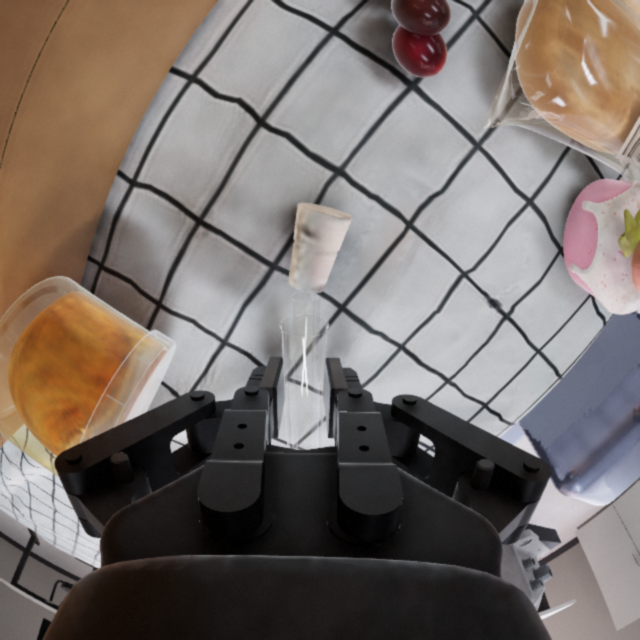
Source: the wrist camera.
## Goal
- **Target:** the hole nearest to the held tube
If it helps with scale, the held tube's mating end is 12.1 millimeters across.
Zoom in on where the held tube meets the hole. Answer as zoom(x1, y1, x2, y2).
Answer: zoom(240, 260, 380, 400)
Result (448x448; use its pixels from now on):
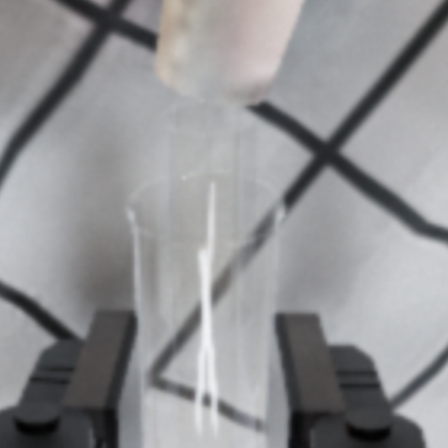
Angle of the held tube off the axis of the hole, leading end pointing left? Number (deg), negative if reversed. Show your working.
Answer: Leading end at (206, 117)
50 mm back along its center line: (206, 426)
If it were straight, that would be at (133, 418)
The difference has a component of 72.9 px right
At about 6.68 px/mm, that's 72.9 / 6.68 = 10.9 mm
Its tail end leans asin(10.9 / 50) = 13° that way, so its leading end points left
So: 13
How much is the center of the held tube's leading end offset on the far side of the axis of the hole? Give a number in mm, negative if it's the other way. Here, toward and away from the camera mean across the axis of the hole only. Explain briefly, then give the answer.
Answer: Leading end at (206, 117), hole at (210, 81)
Gap along the axis ≈ 3.7 mm
Pushed straight in, it lands at (213, 90)
Its miss has a component of 7.9 px towards the camera
Scale that way ≈ 2.86 px/mm
Offset = 7.9 / 2.86 = 2.8 mm
So: -2.8
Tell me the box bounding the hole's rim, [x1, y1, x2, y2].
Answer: [159, 60, 261, 104]
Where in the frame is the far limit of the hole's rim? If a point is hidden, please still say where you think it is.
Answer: (215, 64)
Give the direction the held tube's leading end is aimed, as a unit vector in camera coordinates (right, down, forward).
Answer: [0.02, -0.89, -0.45]
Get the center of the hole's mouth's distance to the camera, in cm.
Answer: 13.6 cm
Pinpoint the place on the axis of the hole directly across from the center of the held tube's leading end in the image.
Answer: (204, 108)
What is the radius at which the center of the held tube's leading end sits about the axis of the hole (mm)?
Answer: 2.8 mm
